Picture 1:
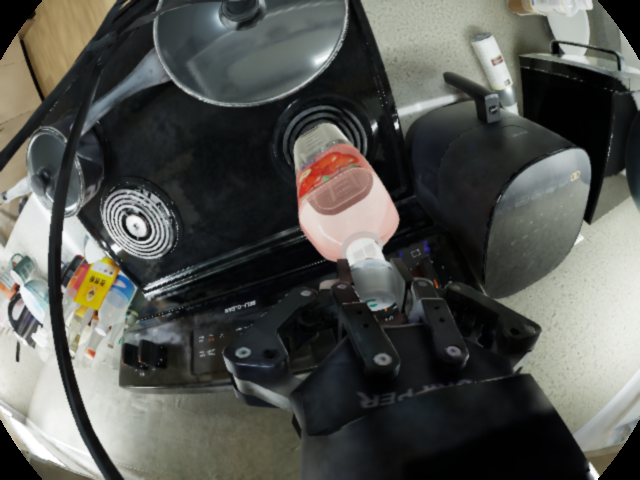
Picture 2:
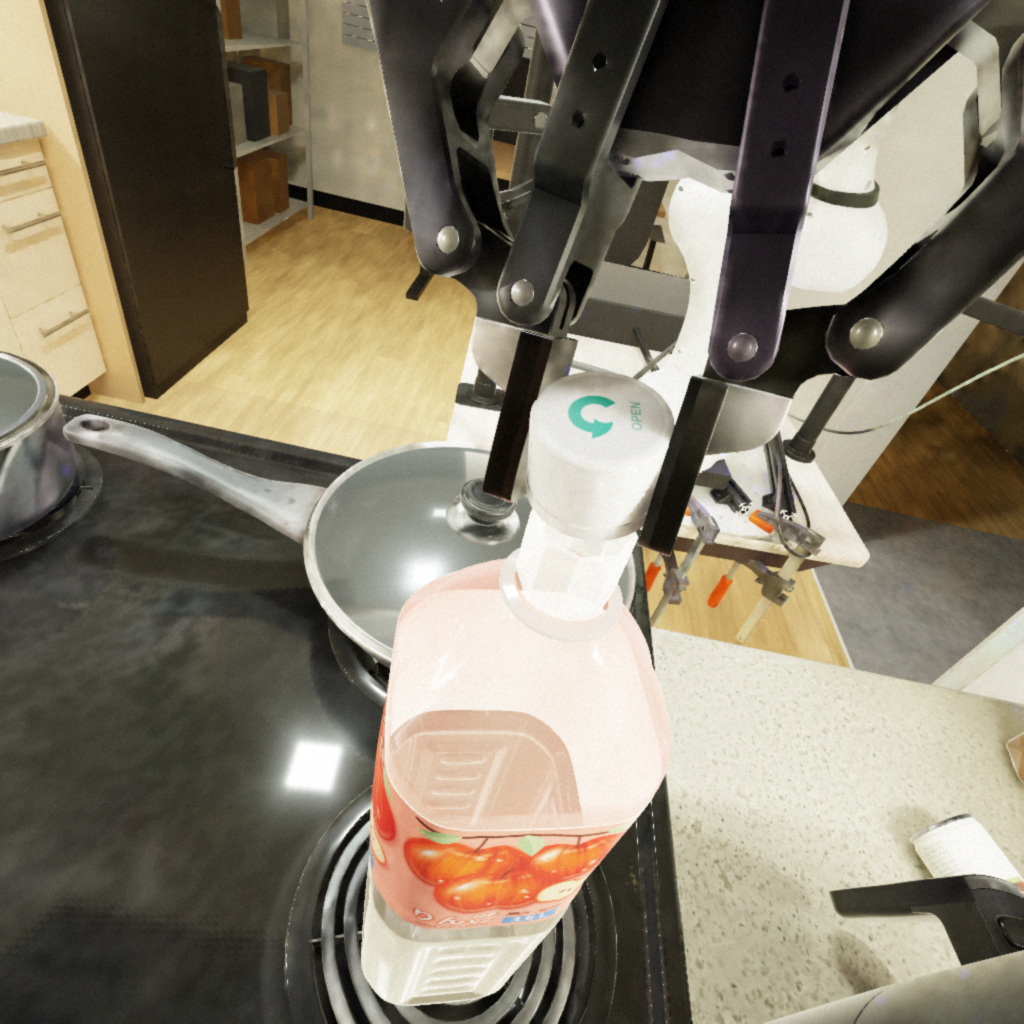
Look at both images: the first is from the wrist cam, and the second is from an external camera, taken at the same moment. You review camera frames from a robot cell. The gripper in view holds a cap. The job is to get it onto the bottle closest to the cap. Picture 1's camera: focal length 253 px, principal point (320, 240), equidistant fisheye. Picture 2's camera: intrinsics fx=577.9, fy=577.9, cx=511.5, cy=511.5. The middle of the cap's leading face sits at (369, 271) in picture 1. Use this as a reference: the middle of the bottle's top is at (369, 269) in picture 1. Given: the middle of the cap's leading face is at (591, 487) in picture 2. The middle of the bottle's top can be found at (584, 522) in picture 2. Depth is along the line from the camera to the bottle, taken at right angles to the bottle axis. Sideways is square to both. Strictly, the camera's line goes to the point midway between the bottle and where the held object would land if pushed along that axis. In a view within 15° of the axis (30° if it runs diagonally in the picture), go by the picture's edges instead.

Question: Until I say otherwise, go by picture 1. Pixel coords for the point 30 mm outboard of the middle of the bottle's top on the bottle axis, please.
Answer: (380, 303)
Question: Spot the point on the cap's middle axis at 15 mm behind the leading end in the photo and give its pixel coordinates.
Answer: (372, 291)
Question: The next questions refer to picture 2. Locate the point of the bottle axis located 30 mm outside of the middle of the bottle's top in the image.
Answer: (624, 416)
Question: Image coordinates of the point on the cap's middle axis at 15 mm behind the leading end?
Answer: (598, 442)
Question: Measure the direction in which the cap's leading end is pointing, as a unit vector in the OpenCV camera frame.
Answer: [0.01, 0.62, 0.78]
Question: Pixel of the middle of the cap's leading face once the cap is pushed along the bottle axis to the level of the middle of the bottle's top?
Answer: (584, 508)
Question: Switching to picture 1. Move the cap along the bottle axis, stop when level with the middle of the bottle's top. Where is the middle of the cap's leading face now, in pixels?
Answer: (367, 264)
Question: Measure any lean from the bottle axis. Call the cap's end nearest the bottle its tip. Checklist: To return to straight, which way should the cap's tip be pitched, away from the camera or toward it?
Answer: The tip should be pitched 11° away from the camera.
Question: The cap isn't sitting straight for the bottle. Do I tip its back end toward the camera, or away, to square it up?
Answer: Toward
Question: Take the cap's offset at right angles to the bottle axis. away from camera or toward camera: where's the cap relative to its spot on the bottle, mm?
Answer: toward camera, 5.6 mm
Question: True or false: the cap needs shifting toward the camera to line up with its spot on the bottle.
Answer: False
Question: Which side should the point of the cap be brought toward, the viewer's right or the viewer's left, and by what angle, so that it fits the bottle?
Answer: The viewer's left, 10°
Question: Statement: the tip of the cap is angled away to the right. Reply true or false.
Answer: true
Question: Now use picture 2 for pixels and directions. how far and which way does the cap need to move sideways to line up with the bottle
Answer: 1.2 mm right
